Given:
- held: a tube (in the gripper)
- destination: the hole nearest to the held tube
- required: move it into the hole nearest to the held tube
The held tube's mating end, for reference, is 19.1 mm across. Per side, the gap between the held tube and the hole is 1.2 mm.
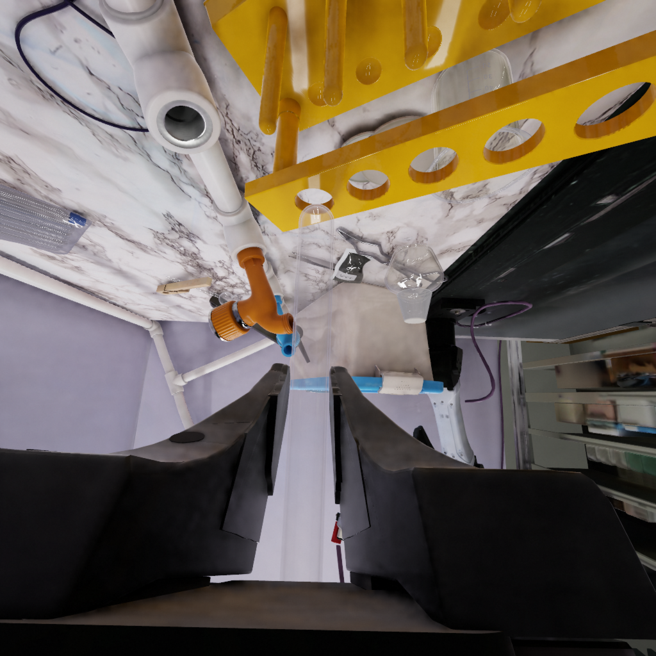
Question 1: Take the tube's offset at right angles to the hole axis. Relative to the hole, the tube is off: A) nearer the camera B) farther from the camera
A
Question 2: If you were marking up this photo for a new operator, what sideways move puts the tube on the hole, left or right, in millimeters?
Left, 1.8 mm
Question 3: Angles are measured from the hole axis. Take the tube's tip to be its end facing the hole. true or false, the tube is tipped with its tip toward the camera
true
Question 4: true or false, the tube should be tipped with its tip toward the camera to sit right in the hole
false
